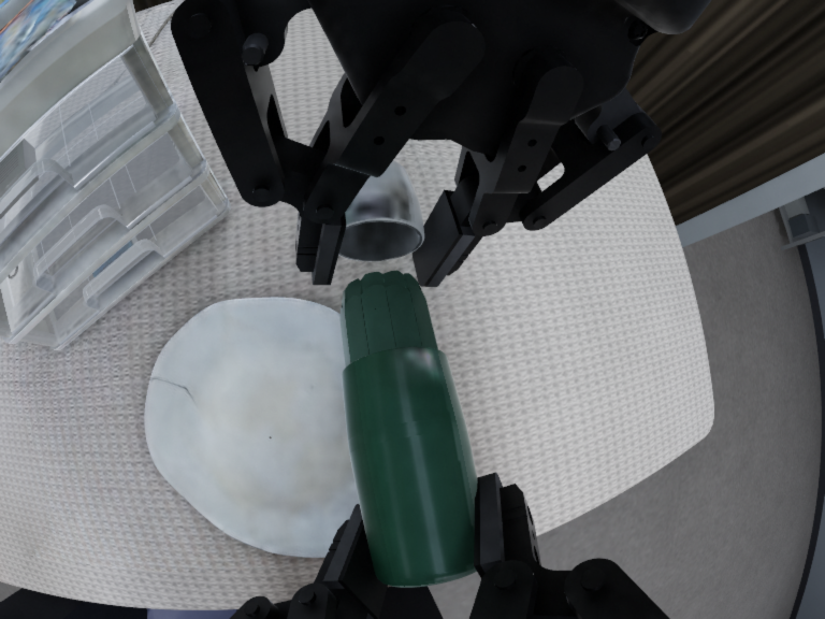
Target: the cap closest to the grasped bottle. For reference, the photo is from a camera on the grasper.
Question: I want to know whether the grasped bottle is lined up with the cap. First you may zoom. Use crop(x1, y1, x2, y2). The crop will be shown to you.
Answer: crop(130, 159, 590, 619)
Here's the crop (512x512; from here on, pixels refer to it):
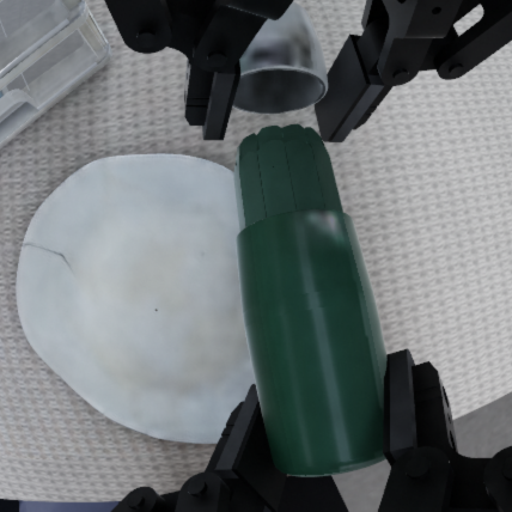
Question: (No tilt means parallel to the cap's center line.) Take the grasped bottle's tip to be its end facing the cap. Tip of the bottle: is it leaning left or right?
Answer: Left.
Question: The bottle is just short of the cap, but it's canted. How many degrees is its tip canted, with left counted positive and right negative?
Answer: +5°
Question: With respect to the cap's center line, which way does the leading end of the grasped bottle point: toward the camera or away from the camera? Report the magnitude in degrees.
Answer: Away, 13 deg
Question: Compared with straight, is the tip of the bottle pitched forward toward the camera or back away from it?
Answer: The tip is pitched back away from the camera.
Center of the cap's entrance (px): (274, 93)
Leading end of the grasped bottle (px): (279, 148)
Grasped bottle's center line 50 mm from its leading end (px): (305, 291)
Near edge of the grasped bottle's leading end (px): (276, 122)
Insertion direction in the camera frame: [-0.09, -0.96, 0.27]
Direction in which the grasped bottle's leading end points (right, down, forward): [-0.19, -0.86, 0.47]
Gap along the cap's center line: 21.0 mm
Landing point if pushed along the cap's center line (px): (275, 93)
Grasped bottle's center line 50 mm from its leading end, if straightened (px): (291, 296)
